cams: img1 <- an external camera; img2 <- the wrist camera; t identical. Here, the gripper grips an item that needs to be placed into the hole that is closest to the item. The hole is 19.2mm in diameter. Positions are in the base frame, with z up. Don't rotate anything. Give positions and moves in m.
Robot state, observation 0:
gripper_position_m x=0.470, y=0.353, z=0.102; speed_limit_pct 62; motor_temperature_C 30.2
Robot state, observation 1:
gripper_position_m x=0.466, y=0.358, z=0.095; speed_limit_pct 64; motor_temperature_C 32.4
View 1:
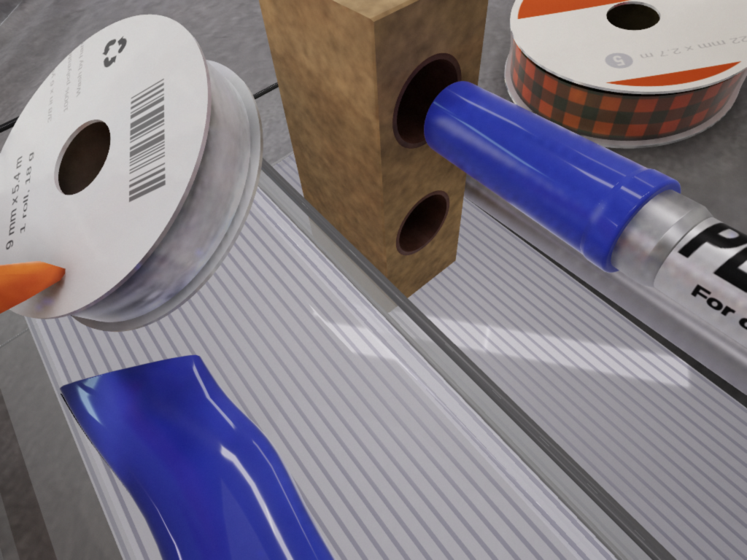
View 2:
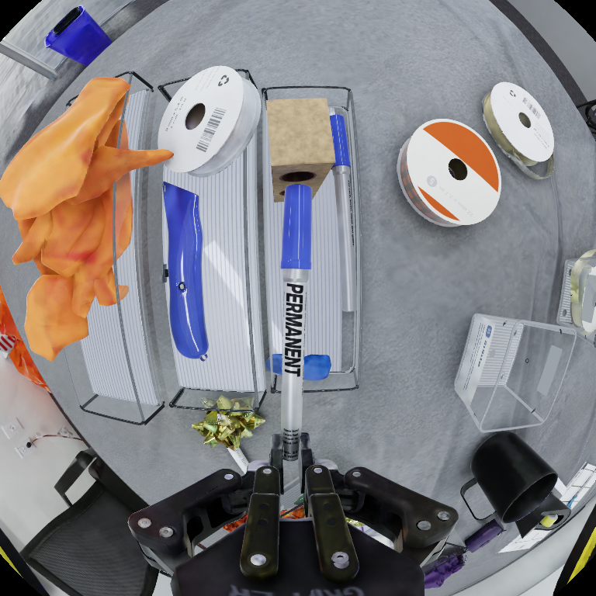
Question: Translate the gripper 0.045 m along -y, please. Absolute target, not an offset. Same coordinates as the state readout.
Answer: x=0.466, y=0.313, z=0.095

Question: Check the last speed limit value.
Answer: 64%
